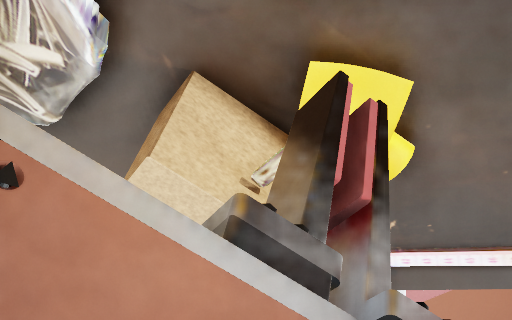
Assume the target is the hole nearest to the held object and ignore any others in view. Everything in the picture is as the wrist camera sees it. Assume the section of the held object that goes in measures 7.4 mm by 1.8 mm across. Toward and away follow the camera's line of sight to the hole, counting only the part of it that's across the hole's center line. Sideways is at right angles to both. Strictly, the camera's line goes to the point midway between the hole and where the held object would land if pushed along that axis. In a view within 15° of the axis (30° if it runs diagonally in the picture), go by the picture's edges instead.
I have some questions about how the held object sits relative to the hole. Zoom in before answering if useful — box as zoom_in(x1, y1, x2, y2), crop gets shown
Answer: zoom_in(200, 120, 300, 220)
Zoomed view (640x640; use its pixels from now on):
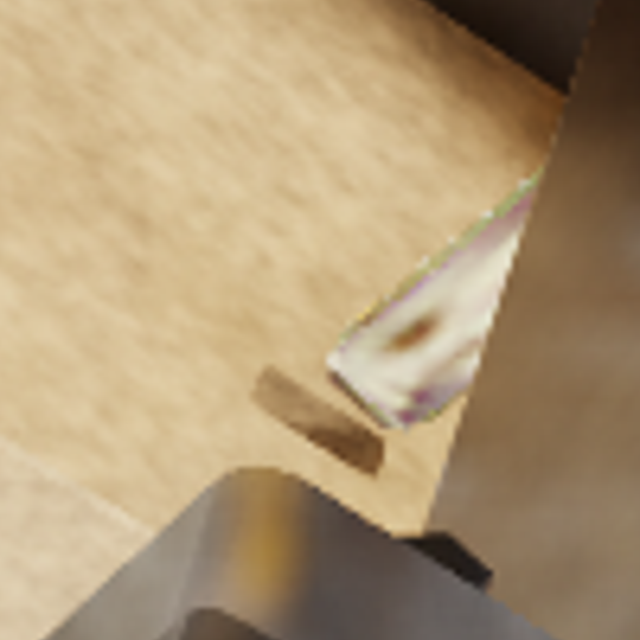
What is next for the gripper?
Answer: Tilt the held object's back end 4° to the far side, pivoting on its leading end. Turn it 13° counterclockwise, as seen from its back end. Then guide it straight in.
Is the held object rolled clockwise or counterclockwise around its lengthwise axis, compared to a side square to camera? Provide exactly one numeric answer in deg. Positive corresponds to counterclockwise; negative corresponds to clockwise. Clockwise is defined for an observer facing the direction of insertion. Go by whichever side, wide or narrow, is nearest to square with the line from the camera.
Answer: 11
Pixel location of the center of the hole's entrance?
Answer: (319, 422)
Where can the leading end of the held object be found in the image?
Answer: (357, 400)
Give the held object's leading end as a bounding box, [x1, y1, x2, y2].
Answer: [316, 361, 396, 438]
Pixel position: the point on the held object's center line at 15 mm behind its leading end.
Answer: (502, 281)
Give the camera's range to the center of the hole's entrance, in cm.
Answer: 21.2 cm
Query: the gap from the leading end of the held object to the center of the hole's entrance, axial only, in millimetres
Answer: 3.2 mm
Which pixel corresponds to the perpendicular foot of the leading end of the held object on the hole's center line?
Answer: (349, 394)
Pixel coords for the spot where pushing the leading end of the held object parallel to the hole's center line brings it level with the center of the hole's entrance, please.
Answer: (327, 427)
